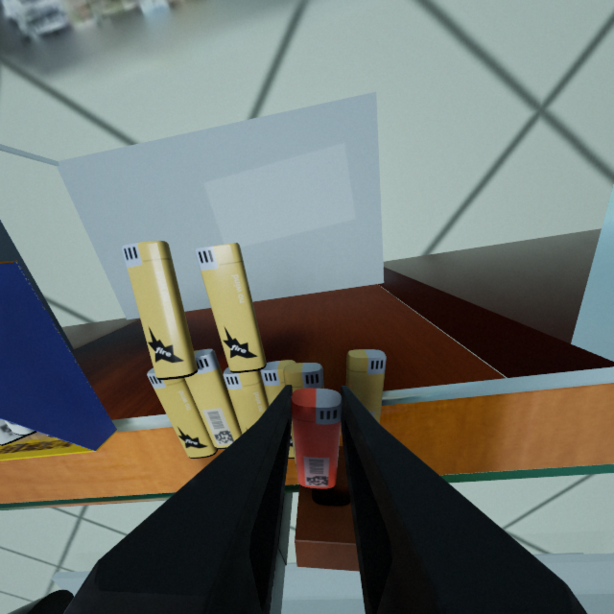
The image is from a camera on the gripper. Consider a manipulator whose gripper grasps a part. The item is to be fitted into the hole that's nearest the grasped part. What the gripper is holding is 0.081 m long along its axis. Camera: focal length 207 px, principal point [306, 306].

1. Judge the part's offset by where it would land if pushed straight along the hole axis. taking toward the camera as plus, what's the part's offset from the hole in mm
-2.7 mm
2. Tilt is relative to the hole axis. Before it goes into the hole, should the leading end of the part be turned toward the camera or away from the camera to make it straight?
toward
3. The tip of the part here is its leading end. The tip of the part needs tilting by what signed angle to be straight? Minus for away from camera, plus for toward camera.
+10.2°
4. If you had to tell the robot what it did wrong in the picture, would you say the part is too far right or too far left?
I'd say it's too far left.
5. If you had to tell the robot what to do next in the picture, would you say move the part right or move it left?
I'd say move it right.
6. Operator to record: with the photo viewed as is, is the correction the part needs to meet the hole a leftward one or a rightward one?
Rightward
